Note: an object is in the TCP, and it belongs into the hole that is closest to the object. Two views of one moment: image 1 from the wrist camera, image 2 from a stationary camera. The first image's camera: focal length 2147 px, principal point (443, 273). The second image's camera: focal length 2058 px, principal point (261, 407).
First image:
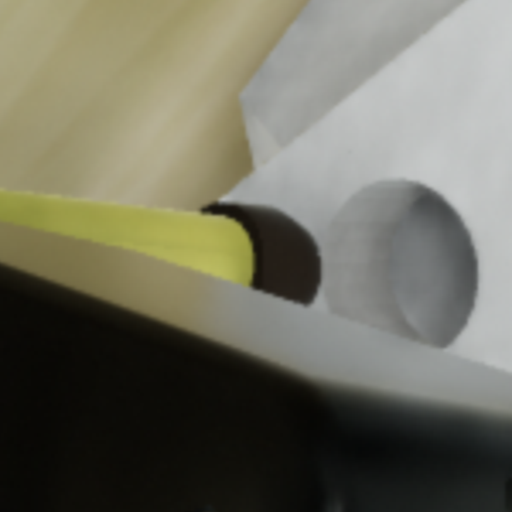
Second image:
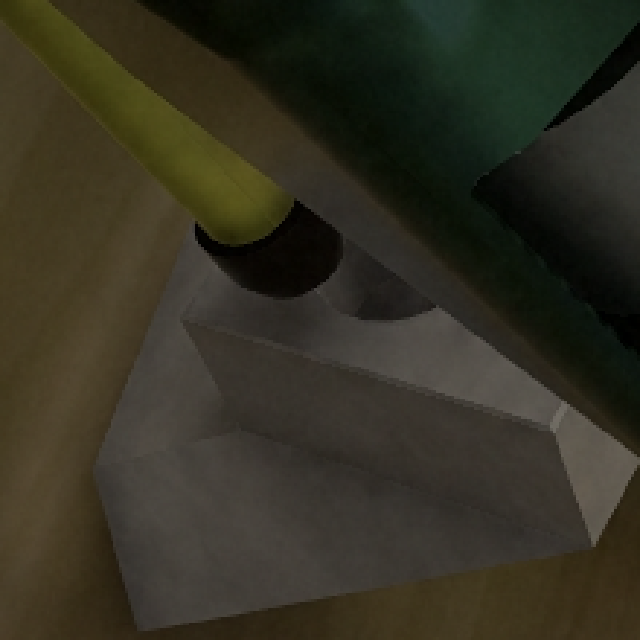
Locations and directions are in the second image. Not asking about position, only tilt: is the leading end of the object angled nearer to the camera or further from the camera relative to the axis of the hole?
Nearer
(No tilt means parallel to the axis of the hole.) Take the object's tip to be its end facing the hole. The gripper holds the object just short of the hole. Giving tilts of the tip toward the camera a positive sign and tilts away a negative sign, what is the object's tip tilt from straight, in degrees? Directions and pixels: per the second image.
+6°
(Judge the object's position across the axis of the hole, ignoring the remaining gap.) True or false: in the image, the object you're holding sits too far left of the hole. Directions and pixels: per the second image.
True
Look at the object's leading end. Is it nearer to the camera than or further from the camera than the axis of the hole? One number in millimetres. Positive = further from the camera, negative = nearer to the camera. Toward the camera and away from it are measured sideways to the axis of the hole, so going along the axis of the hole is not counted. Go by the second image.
-2
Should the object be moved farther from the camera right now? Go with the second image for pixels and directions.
Yes
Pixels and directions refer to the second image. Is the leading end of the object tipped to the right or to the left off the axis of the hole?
Right
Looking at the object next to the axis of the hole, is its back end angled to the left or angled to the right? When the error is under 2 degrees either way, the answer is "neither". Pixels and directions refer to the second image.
Left
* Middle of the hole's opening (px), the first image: (398, 271)
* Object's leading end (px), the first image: (283, 270)
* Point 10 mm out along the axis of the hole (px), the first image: (344, 273)
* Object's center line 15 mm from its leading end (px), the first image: (176, 253)
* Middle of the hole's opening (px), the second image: (399, 247)
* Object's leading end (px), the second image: (296, 260)
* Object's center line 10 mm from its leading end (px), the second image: (247, 193)
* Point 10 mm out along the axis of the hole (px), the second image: (373, 181)
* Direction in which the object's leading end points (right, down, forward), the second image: [0.47, 0.57, 0.68]
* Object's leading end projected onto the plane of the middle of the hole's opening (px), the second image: (314, 297)
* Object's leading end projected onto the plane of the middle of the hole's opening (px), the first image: (315, 269)
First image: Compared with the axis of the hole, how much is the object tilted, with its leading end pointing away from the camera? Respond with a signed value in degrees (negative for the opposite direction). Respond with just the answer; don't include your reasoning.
-8
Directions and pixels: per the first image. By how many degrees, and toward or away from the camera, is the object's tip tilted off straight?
8 degrees, toward the camera.
